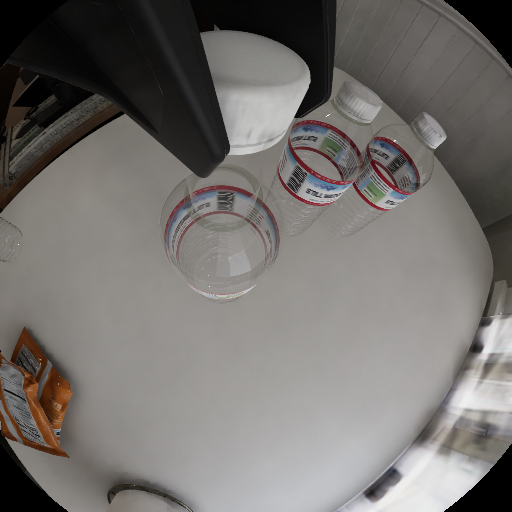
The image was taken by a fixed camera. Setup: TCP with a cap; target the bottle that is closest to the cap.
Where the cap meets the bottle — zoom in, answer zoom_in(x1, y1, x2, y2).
zoom_in(70, 50, 380, 360)
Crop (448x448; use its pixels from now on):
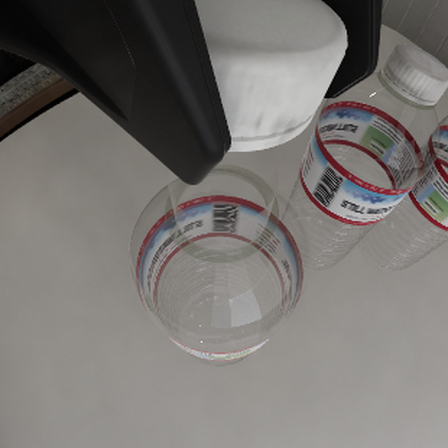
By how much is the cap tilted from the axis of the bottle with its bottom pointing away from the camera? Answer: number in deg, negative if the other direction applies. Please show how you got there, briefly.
Bottom at (229, 83)
10 mm back along its center line: (238, 32)
If it were straight, that would be at (233, 29)
The difference has a component of 2.4 px toward the camera
At about 2.94 px/mm, that's 2.4 / 2.94 = 0.8 mm
Its back end leans asin(0.8 / 10) = 5° that way, so its bottom points away from the camera
Answer: 5
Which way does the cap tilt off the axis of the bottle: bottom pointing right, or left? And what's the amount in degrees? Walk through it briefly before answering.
Bottom at (229, 83)
10 mm back along its center line: (238, 32)
If it were straight, that would be at (233, 29)
The difference has a component of 5.1 px right
At about 7.46 px/mm, that's 5.1 / 7.46 = 0.7 mm
Its back end leans asin(0.7 / 10) = 4° that way, so its bottom points left
Answer: 4° left
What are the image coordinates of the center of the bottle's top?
(221, 207)
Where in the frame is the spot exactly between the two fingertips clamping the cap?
(299, 113)
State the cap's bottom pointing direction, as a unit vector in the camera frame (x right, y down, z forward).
[-0.21, 0.19, 0.96]
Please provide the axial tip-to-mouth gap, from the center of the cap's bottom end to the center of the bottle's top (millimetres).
38.4
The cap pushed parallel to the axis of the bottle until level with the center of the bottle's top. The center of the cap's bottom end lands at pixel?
(222, 207)
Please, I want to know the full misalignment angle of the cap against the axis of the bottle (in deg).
6
